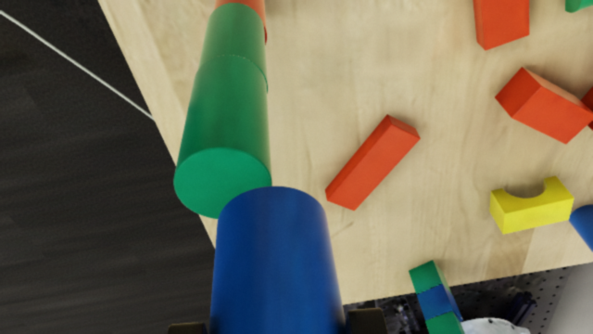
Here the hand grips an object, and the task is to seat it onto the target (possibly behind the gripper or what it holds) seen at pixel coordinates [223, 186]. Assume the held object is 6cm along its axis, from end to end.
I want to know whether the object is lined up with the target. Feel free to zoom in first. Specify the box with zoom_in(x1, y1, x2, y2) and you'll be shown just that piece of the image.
zoom_in(80, 24, 390, 334)
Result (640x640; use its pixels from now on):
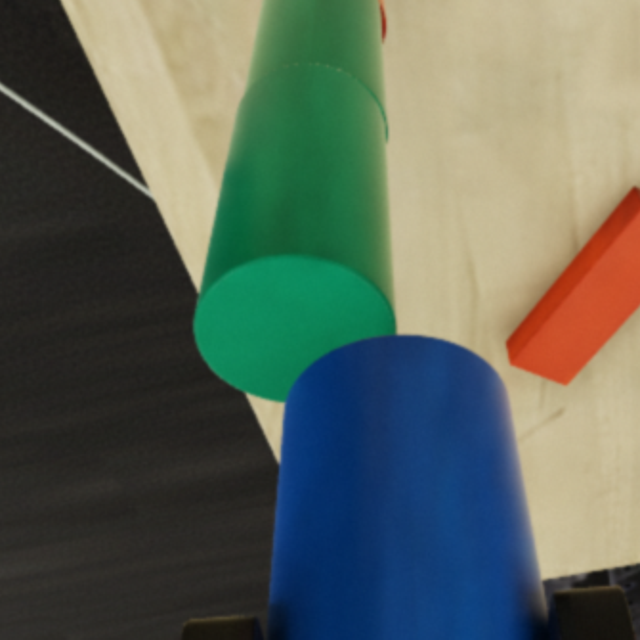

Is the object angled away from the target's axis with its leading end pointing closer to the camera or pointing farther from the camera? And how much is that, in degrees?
Closer, 1 degree

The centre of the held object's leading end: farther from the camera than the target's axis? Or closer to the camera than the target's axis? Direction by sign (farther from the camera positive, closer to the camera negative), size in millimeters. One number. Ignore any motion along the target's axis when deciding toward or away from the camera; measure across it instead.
-2.8

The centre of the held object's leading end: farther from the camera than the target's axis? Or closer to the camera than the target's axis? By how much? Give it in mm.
Closer, 2.8 mm

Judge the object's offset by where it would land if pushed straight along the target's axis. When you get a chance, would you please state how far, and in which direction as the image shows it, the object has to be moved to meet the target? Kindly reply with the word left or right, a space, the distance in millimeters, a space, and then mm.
left 13.9 mm

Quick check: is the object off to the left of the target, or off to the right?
It's off to the right.

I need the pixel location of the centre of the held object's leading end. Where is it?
[397, 414]

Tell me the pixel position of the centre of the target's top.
[296, 336]

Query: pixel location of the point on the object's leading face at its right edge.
[508, 413]

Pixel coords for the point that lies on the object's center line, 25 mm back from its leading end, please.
[406, 586]

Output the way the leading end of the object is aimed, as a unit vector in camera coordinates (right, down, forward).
[-0.08, -0.65, 0.75]

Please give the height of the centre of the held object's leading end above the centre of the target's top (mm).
18.0 mm

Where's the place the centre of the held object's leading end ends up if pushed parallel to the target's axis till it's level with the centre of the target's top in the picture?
[392, 321]

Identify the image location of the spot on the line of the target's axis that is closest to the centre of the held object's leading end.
[290, 429]
